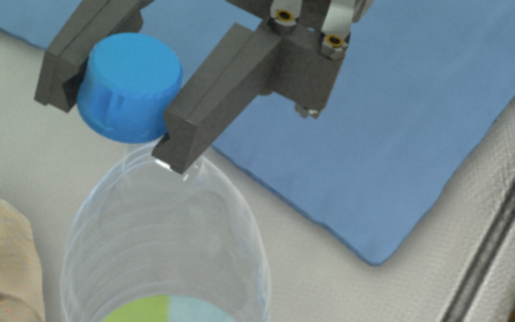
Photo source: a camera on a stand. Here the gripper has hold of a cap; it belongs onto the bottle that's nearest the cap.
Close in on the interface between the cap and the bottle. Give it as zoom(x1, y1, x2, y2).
zoom(0, 0, 250, 250)
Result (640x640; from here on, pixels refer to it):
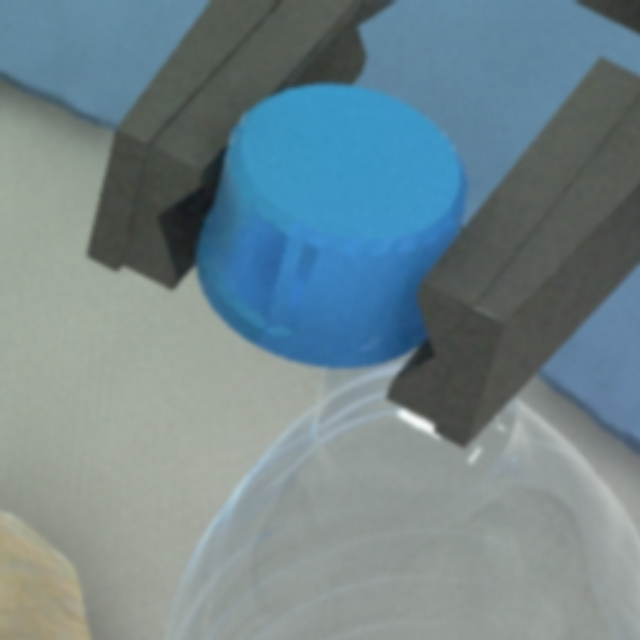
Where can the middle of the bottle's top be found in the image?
x=416, y=402
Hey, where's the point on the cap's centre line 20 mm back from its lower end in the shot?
x=350, y=165
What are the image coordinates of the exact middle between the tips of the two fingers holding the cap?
x=298, y=282
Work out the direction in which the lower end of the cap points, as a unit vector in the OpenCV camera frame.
[-0.23, 0.69, 0.69]
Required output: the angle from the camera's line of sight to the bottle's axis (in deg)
29 degrees
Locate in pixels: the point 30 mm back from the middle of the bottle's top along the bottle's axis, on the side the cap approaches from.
x=414, y=283
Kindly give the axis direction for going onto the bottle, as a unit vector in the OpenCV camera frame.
[-0.04, 0.49, 0.87]
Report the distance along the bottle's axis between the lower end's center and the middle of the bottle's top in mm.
8.5 mm
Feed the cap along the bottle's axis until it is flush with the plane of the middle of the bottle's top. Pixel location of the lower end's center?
x=322, y=310
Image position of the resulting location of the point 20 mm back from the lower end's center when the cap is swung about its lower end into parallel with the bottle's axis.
x=316, y=194
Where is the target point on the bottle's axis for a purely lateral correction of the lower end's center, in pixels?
x=415, y=370
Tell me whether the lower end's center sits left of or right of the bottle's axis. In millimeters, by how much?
left, 11.8 mm
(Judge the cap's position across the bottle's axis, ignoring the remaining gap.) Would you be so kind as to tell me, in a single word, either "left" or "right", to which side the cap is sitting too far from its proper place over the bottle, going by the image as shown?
left
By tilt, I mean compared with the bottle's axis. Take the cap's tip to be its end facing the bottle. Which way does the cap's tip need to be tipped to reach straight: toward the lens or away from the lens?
Away from the lens, by 15°.
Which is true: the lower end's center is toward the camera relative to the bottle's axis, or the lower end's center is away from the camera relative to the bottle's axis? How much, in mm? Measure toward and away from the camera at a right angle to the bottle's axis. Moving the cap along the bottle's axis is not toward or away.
away, 14.3 mm
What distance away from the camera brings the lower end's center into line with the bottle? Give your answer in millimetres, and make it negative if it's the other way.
-14.3
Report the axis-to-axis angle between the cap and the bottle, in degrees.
19 degrees
